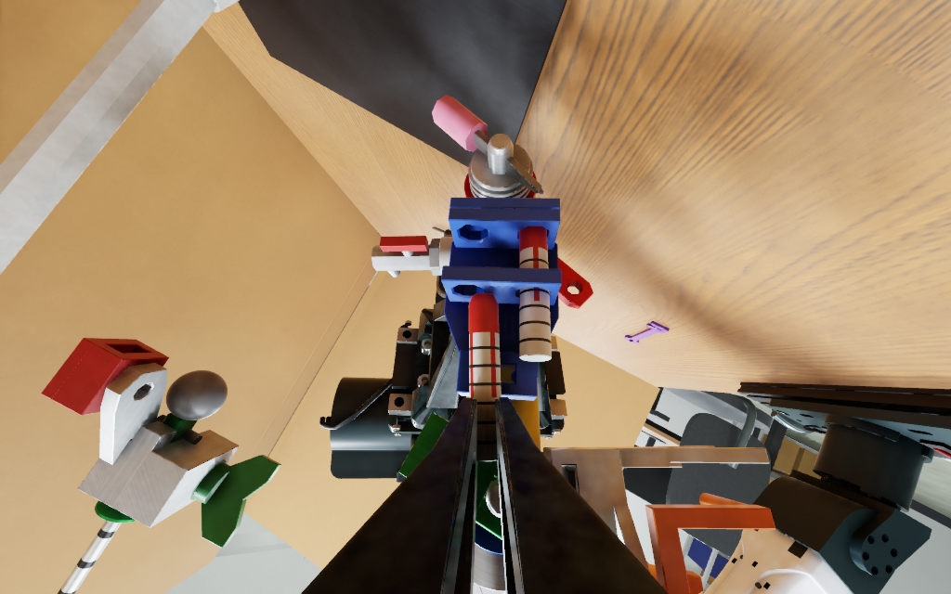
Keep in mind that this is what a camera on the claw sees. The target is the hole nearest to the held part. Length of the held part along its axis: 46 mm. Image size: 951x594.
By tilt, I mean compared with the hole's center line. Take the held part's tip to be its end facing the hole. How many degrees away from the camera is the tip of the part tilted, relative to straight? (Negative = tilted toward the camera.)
-6°

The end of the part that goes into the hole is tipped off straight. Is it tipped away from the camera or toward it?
toward

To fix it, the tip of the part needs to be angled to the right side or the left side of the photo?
It needs to be angled to the right side.

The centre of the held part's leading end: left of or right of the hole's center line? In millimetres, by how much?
4.5 mm right

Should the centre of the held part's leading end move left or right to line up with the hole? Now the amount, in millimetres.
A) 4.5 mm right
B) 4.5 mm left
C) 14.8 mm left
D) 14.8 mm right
B
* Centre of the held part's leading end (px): (483, 295)
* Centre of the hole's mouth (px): (468, 291)
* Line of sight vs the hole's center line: 68°
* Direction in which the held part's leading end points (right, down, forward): [-0.01, -0.97, 0.26]
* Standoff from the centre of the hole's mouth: 1.9 mm
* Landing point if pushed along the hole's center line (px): (483, 289)
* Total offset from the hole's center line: 5.0 mm
